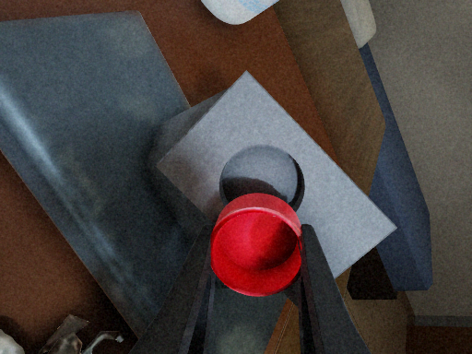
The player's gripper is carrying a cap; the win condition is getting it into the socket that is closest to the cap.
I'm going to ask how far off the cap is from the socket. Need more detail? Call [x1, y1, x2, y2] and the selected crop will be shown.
[150, 60, 400, 310]
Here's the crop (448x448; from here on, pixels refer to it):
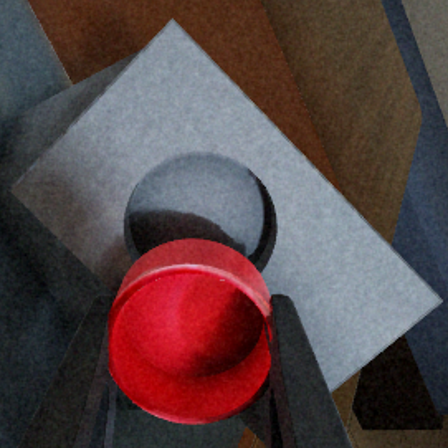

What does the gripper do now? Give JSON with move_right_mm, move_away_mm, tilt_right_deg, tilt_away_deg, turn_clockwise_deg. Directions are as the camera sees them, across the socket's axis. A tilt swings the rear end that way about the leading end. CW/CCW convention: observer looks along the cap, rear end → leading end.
{"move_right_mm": 0.5, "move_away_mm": -15.3, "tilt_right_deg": 0, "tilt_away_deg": -6, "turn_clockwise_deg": 0}

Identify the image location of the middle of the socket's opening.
(199, 228)

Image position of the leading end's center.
(193, 309)

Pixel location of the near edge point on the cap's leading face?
(196, 237)

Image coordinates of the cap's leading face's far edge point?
(190, 377)

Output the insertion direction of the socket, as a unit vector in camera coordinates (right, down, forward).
[0.09, -0.18, 0.98]

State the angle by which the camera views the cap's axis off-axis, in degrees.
26

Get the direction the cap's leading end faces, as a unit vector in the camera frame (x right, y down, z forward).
[0.10, -0.27, 0.96]

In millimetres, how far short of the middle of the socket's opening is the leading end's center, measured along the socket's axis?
Can't tell exactly from nearly end-on: about 3 to 16 mm. A look from the side would settle it.

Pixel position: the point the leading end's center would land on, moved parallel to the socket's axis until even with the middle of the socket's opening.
(193, 299)

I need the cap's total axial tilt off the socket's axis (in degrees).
6
